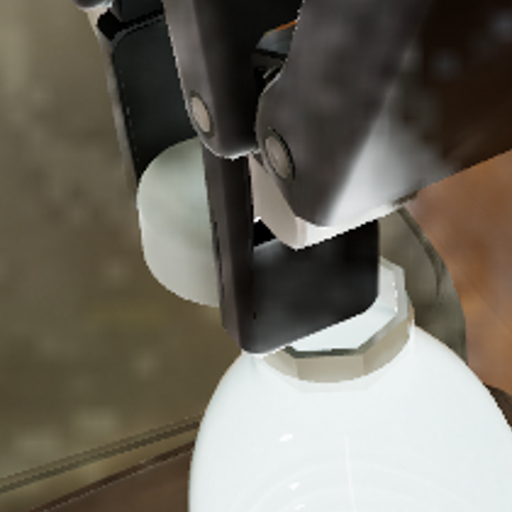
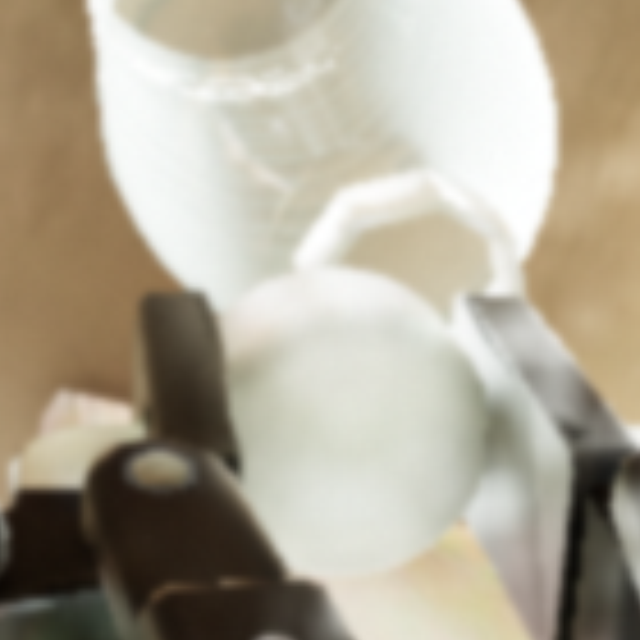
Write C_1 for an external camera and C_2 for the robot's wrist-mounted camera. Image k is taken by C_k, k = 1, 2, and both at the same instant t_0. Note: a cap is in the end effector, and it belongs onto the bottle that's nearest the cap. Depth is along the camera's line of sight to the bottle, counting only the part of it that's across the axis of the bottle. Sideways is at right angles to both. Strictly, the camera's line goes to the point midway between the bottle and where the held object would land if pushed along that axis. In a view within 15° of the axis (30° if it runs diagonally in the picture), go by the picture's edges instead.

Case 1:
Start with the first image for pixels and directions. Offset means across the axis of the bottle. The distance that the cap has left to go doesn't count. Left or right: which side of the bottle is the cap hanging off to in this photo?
left
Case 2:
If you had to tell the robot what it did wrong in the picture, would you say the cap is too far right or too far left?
I'd say it's too far left.
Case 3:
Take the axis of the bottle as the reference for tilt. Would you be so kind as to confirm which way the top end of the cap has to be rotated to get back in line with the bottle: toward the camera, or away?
Toward
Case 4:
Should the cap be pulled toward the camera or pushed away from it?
pulled
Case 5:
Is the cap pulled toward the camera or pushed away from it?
pushed
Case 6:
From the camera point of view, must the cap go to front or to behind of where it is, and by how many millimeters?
To front, 7.0 mm
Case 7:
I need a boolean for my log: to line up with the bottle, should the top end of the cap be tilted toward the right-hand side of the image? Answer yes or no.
no
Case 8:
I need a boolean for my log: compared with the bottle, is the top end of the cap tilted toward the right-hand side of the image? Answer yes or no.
yes
